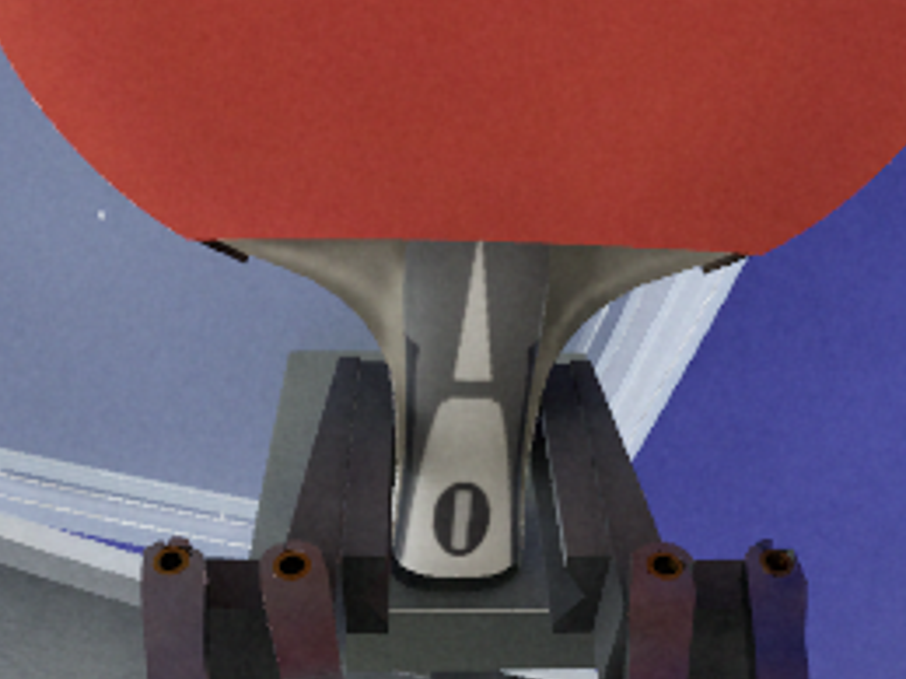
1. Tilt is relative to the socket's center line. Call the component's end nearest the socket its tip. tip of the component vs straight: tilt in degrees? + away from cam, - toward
+7°

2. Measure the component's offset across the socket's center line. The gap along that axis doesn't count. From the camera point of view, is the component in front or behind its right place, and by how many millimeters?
Behind, 3.1 mm

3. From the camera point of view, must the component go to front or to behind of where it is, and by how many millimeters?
To front, 3.1 mm

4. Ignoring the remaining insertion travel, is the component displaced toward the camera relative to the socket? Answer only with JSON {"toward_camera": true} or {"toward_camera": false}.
{"toward_camera": false}
